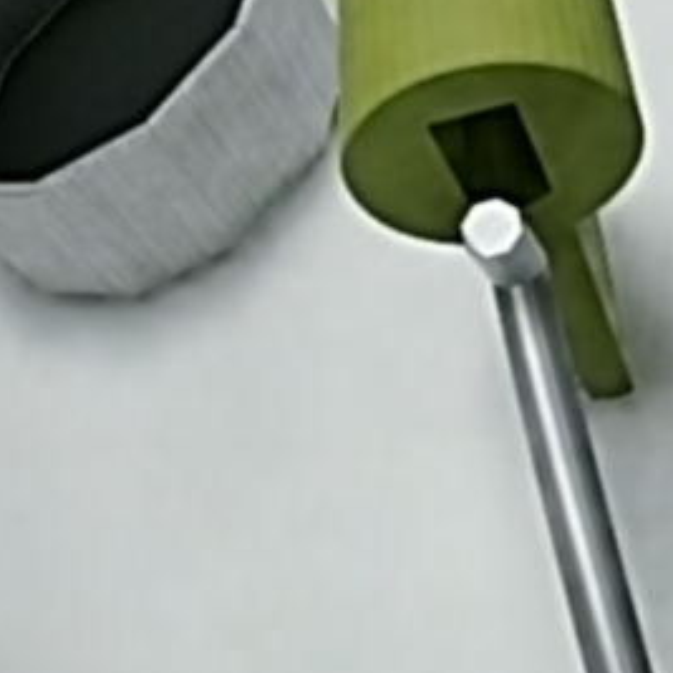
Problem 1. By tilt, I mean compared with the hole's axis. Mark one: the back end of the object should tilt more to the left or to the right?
left

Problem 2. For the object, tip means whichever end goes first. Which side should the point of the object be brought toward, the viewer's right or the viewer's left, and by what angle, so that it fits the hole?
The viewer's right, 4°

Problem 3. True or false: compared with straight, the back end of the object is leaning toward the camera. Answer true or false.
false

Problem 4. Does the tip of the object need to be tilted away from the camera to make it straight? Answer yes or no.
yes

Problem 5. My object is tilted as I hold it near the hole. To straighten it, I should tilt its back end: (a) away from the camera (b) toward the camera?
b

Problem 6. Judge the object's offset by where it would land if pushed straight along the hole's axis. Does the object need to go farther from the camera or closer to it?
Closer to the camera, by 2.9 mm.

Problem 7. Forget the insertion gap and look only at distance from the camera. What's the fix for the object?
Move it toward the camera.
